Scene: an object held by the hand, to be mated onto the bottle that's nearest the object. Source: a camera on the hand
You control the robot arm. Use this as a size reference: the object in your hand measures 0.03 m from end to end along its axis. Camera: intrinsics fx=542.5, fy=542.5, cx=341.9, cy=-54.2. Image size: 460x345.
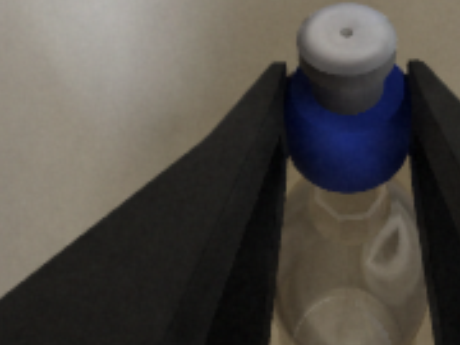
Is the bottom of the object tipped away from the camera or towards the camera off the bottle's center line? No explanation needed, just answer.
towards
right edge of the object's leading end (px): x=410, y=135
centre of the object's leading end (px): x=348, y=134
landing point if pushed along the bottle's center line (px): x=347, y=218
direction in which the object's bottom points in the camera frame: [0.02, 0.82, 0.57]
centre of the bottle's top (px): x=349, y=182
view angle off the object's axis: 36°
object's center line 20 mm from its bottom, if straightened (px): x=348, y=79
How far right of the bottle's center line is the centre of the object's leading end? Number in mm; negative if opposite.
-0.6
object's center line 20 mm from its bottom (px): x=347, y=70
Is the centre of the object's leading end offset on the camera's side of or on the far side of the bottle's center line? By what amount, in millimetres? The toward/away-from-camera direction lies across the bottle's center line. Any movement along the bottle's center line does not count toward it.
9.6 mm to the camera's side
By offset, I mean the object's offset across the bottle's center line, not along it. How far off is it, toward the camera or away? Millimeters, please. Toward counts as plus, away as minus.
+9.6 mm
